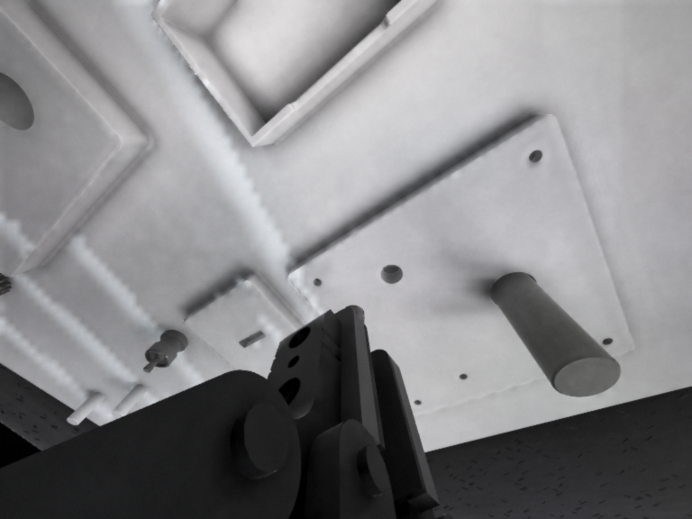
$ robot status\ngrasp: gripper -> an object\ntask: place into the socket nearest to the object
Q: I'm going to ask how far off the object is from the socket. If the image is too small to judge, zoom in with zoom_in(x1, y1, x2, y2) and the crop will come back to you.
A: zoom_in(280, 230, 420, 370)
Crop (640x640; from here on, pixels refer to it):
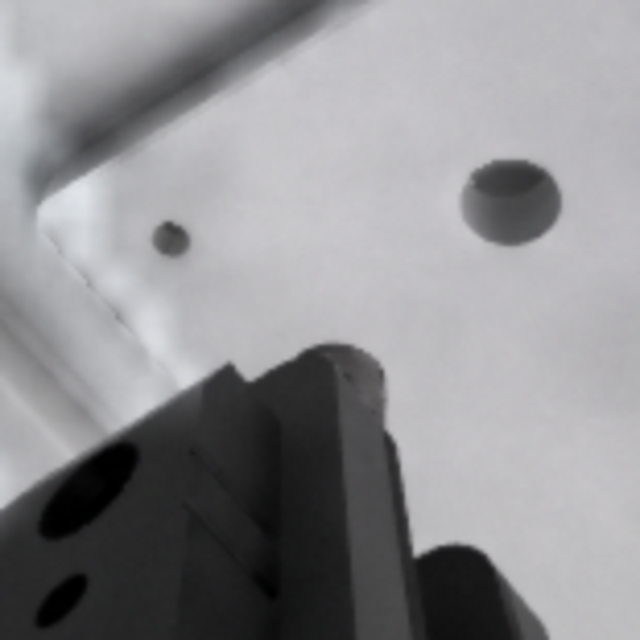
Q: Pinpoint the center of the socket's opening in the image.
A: (509, 203)
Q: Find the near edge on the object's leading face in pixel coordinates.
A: (333, 341)
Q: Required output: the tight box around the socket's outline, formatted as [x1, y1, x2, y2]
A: [460, 160, 559, 244]
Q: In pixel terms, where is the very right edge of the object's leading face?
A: (387, 385)
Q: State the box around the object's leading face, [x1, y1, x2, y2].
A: [283, 341, 386, 425]
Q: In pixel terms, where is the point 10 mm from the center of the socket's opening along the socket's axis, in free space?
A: (516, 263)
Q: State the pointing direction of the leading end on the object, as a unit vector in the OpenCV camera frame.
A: [0.08, -0.42, 0.90]
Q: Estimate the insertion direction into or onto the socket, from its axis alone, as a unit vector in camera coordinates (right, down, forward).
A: [0.10, -0.45, 0.89]
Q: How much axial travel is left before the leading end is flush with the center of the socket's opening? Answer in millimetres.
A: 20.2 mm
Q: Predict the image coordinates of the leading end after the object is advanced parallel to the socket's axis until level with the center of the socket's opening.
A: (351, 248)
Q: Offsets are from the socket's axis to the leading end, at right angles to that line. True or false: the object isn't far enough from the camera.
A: False
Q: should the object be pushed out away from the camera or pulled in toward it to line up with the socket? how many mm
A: pulled in toward the camera, 5.3 mm
